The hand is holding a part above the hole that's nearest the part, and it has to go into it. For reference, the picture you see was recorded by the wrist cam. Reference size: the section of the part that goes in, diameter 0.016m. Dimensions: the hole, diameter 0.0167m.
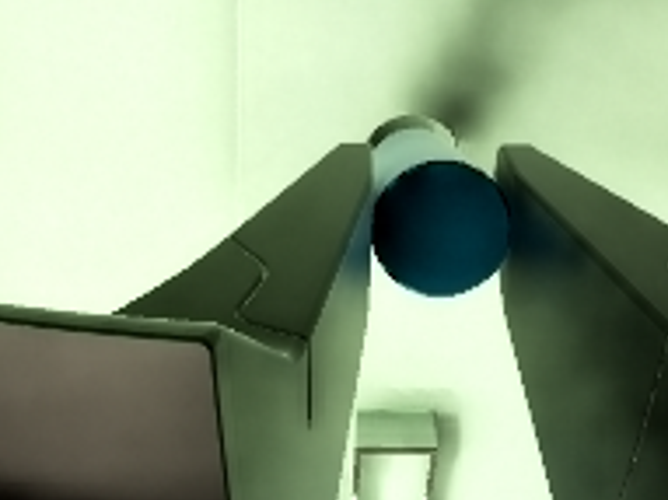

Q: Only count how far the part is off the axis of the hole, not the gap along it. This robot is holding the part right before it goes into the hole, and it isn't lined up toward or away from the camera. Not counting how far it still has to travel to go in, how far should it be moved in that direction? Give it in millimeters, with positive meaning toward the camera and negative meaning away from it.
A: -1 mm
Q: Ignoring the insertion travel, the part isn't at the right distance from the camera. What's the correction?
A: Move it farther from the camera.
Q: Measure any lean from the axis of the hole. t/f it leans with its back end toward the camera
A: true
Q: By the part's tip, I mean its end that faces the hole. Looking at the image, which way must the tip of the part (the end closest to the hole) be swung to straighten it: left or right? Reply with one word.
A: right
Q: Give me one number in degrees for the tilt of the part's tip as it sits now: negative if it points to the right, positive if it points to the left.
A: +3°
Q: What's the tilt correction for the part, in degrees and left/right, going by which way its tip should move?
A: 3° right
